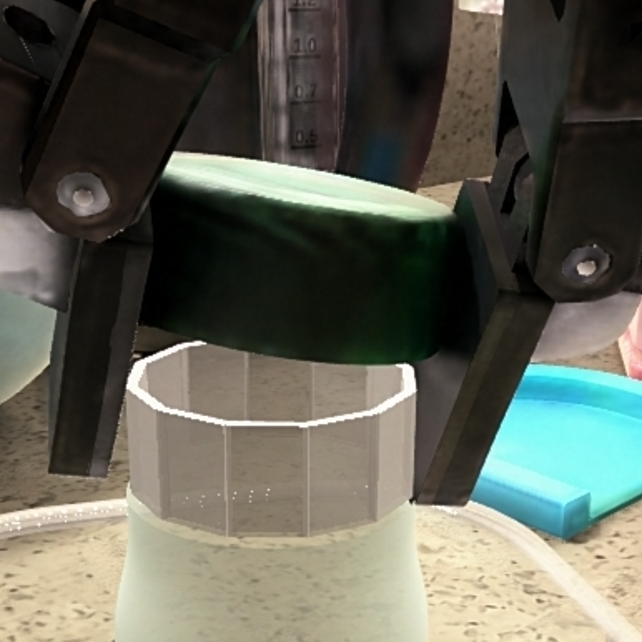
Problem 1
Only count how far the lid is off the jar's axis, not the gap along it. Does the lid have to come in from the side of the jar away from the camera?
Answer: Yes
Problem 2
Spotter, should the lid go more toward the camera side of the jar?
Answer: Yes
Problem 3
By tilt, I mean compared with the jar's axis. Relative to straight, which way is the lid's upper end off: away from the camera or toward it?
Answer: Its upper end is off away from the camera.
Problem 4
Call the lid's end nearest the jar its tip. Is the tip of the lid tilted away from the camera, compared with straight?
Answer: No
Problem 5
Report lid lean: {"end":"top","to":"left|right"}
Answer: {"end":"top","to":"right"}
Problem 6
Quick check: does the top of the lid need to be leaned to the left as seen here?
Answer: Yes.
